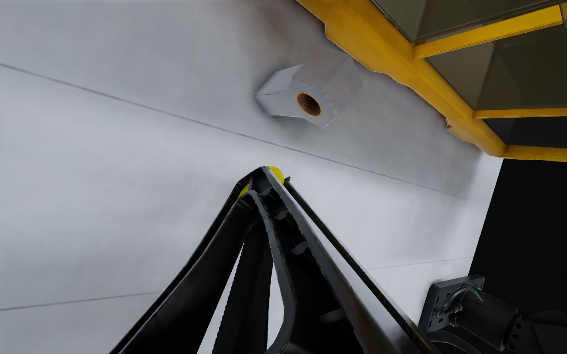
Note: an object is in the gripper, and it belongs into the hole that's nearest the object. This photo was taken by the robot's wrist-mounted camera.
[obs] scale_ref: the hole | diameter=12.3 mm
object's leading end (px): (278, 169)
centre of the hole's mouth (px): (308, 105)
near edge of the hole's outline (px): (313, 98)
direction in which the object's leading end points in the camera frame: [0.60, -0.77, 0.19]
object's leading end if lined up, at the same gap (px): (262, 159)
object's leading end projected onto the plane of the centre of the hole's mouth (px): (326, 110)
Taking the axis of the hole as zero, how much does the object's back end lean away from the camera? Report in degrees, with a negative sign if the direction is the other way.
2
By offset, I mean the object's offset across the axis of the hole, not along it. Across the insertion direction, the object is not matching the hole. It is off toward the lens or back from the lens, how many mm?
Toward the lens, 6 mm.
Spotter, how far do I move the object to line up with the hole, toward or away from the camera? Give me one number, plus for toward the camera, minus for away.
-6 mm
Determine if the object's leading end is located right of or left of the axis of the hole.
right
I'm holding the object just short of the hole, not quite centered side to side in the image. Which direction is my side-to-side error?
Rightward.
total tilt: 2 degrees
